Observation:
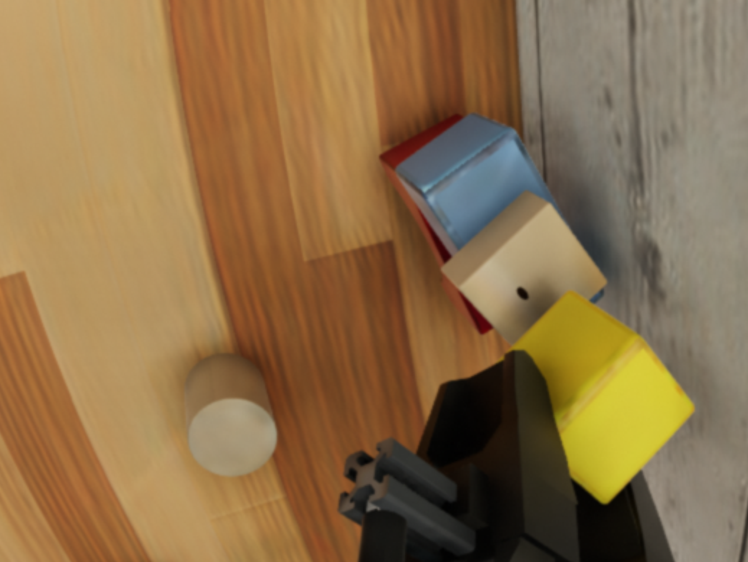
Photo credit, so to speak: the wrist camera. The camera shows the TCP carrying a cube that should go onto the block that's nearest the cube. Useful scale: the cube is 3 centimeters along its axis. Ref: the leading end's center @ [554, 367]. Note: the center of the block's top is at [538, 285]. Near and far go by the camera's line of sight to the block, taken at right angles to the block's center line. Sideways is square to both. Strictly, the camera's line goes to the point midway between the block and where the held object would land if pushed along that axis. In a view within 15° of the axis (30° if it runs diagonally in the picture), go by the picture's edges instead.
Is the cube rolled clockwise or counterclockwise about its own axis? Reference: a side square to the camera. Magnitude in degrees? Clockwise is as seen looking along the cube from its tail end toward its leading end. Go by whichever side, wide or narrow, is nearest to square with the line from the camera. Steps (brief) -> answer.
Across its leading end, its midline runs from [510, 412] to [598, 322]
Square to the camera, that would run from [512, 414] to [596, 320]
So it's rolled about 4° clockwise
Answer: clockwise, 4°

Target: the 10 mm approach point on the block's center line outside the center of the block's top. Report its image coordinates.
[557, 301]

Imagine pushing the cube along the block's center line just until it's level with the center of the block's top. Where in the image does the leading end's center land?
[527, 341]

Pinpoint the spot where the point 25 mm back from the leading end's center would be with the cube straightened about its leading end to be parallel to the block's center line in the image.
[611, 421]
